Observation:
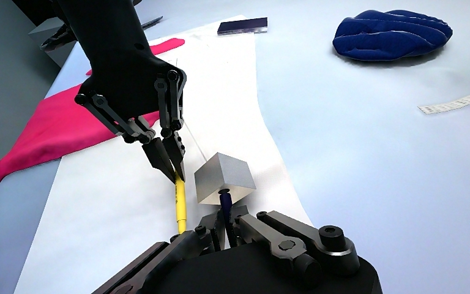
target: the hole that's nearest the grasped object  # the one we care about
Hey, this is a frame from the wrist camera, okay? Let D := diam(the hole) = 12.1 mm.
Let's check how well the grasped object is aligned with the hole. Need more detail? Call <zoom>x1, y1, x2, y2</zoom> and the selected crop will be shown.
<zoom>180, 170, 280, 270</zoom>
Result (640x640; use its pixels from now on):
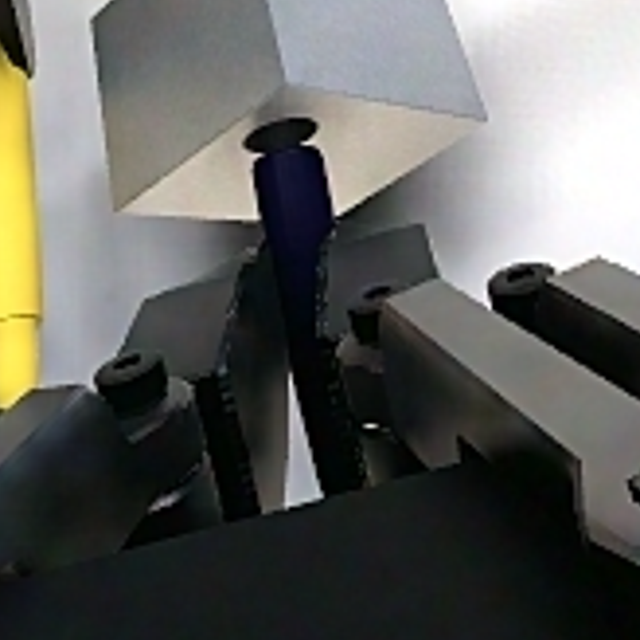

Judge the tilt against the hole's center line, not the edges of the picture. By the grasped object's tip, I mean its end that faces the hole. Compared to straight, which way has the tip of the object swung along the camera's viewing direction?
Toward the camera

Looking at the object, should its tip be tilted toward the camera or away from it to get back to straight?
away

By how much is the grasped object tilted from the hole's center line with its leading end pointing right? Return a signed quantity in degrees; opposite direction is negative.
3

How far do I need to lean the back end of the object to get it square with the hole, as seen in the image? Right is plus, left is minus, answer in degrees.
3°

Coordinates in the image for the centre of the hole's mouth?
(280, 136)

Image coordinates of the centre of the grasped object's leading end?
(286, 156)

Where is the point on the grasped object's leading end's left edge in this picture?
(250, 164)

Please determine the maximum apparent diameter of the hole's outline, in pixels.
78 px

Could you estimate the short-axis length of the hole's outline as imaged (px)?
31 px

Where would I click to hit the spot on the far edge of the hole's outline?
(284, 150)

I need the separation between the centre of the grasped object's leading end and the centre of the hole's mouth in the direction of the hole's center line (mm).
4.0 mm

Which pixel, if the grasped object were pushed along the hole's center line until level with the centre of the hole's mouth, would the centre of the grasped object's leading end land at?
(280, 132)
